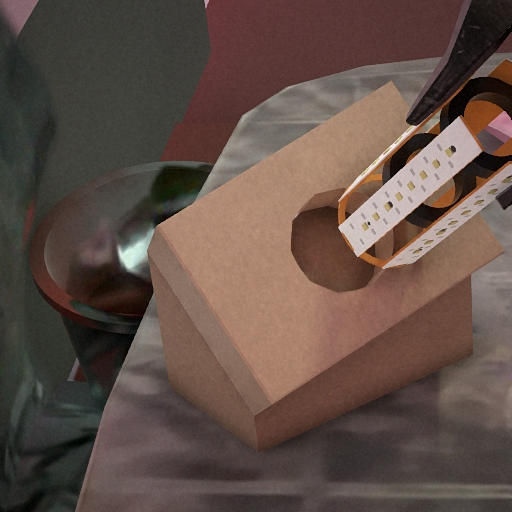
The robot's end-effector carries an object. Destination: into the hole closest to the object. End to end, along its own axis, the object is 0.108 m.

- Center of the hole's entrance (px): (342, 240)
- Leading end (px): (383, 221)
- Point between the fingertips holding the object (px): (457, 165)
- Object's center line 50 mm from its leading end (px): (437, 174)
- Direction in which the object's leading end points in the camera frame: [-0.33, 0.33, 0.89]
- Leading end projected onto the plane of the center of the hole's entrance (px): (379, 225)
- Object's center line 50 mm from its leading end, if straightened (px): (411, 195)
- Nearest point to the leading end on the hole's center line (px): (345, 236)

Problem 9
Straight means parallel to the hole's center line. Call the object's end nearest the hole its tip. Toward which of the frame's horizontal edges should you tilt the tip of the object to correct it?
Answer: Toward the top edge

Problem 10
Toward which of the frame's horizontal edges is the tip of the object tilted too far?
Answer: Toward the bottom edge

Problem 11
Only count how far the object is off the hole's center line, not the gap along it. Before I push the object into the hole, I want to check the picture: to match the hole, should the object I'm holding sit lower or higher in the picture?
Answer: lower

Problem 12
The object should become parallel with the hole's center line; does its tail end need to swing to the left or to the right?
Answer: Left

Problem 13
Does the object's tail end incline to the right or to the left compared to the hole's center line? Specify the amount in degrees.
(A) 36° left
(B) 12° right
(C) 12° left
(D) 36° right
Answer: B
